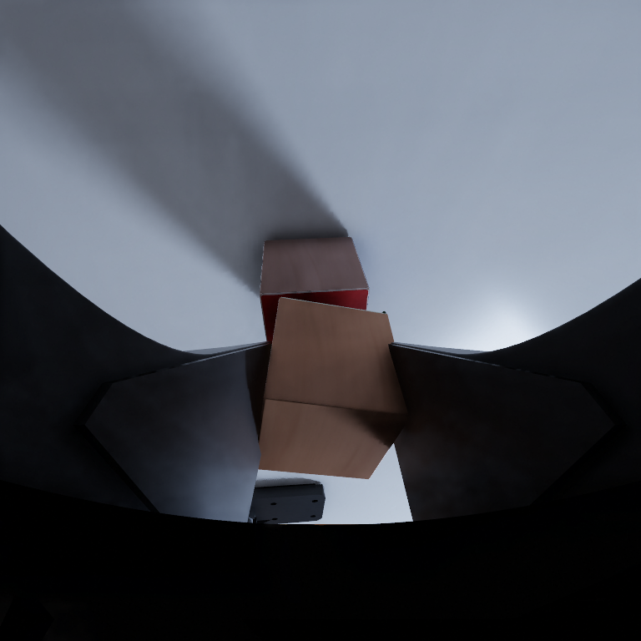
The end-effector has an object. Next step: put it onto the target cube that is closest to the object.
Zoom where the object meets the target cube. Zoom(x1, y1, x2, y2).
zoom(220, 250, 480, 510)
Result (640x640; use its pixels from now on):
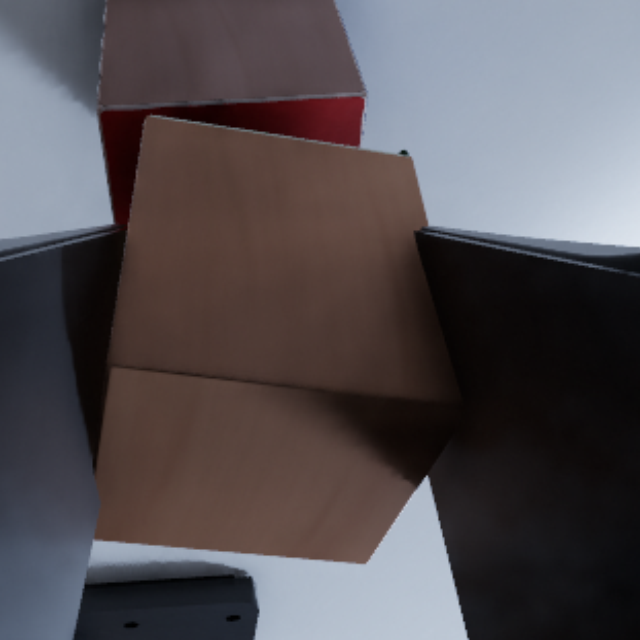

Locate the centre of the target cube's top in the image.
(235, 201)

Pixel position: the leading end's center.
(255, 225)

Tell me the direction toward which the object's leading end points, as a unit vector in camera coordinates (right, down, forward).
[0.00, -0.65, 0.76]

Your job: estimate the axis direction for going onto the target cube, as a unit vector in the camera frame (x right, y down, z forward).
[-0.09, -0.65, 0.75]

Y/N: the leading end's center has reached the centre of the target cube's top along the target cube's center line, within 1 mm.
No

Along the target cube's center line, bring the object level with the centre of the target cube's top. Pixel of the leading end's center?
(251, 198)

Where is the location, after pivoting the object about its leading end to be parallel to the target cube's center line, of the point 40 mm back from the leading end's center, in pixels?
(287, 461)

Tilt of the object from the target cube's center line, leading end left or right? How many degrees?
Right, 5°

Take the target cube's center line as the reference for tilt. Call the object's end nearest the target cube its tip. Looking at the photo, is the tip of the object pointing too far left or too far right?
It's pointing too far right.

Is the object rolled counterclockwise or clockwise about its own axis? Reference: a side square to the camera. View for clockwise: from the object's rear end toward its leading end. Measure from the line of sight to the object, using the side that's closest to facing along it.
Clockwise

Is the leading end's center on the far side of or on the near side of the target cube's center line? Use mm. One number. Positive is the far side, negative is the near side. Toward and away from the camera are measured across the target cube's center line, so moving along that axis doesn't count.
-0.2

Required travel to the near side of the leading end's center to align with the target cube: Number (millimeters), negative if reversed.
-0.2

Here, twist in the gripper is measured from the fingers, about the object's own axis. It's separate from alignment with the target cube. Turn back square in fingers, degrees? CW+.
-11°

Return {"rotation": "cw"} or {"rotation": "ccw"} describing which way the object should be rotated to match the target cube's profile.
{"rotation": "ccw"}
